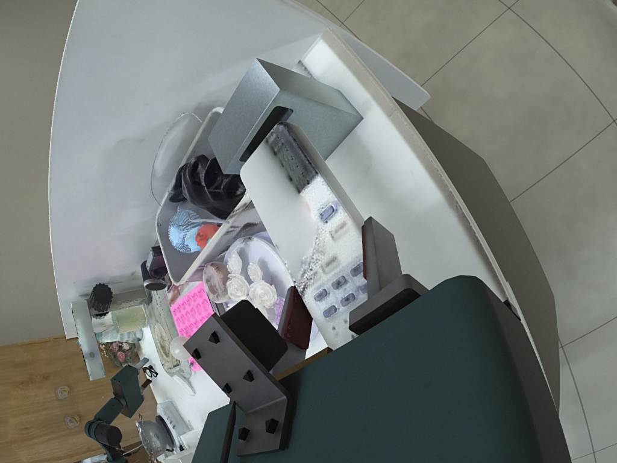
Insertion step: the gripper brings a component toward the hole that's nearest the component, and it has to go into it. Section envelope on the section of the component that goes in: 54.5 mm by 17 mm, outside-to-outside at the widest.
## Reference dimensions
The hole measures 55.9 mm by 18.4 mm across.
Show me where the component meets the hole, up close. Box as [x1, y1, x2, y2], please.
[140, 40, 460, 360]
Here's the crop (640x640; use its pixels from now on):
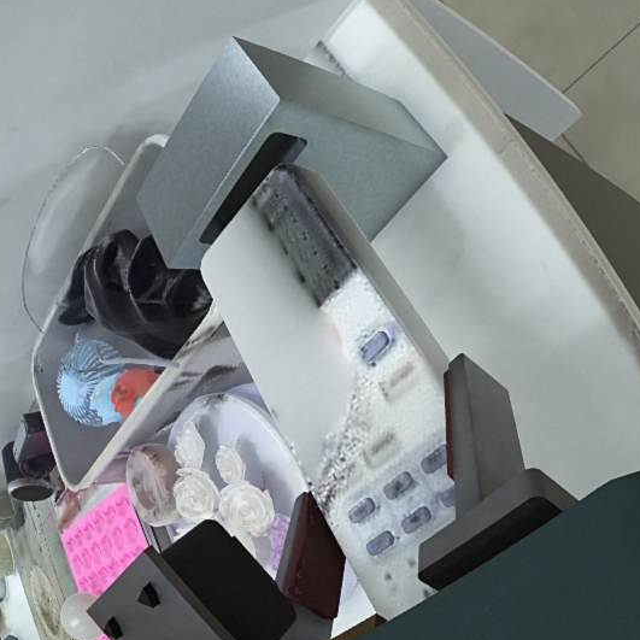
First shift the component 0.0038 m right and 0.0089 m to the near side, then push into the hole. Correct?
Not yet. That move goes the wrong way. Turn the component 5° counterclockwise, as seen from its tail end. Move the component 0.0038 m right and 0.0089 m to the far side. Then push it straight in.
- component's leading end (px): (251, 214)
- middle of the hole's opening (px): (250, 192)
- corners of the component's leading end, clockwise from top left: (277, 158), (309, 169), (230, 263), (197, 259)
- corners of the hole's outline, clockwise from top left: (272, 130), (310, 140), (233, 245), (196, 243)
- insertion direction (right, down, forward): [-0.47, -0.82, 0.33]
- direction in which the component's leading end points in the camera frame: [-0.47, -0.81, 0.33]
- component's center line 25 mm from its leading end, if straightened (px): (282, 267)
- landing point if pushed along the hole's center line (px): (234, 184)
